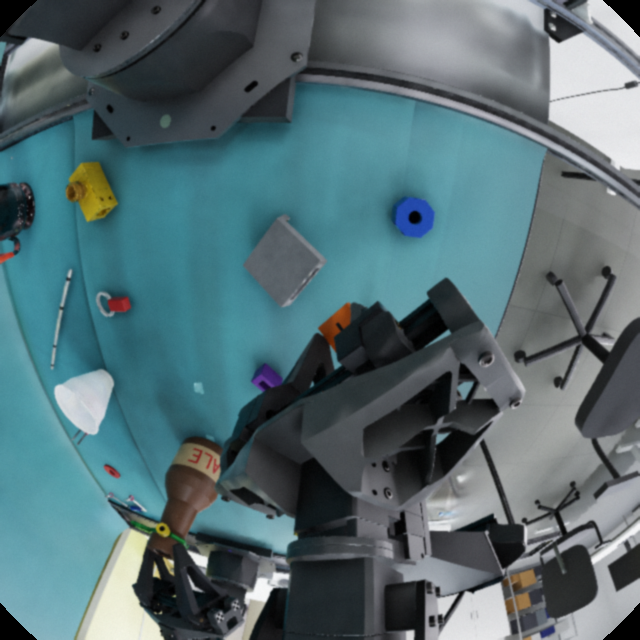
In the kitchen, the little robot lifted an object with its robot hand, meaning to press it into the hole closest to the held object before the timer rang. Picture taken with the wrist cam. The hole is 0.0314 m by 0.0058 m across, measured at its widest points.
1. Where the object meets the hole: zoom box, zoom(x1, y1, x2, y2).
zoom(260, 230, 360, 330)
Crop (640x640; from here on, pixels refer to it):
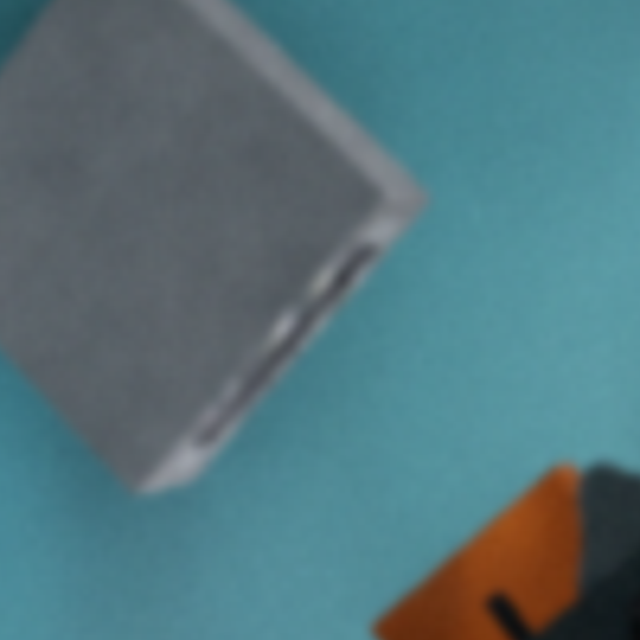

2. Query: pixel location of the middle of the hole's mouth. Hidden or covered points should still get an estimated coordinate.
[284, 347]

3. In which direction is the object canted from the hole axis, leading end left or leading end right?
Right

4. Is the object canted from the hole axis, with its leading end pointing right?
Yes

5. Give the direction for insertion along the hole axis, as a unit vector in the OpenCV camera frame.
[-0.68, -0.72, 0.16]

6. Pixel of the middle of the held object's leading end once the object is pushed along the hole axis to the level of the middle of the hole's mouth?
[280, 352]

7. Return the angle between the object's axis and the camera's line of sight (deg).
83 deg

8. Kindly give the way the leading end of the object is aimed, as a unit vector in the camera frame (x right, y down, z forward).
[-0.59, -0.79, 0.14]

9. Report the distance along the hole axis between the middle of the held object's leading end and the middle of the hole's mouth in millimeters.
30.3 mm

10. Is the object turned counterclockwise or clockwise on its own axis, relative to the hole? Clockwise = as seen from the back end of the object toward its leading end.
Counterclockwise

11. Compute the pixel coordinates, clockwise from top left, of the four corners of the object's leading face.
[367, 627], [554, 466], [570, 460], [386, 619]

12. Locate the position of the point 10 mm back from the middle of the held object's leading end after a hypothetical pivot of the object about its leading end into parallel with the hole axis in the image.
[530, 612]

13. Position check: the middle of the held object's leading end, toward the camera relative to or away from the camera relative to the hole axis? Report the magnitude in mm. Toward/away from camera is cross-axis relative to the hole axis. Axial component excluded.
Hard to tell from this view: somewhere between 7.0 mm toward and 5.0 mm away. I'd look again from closer, or from another side.

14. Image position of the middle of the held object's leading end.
[466, 546]

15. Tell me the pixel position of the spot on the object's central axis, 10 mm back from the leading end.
[521, 619]
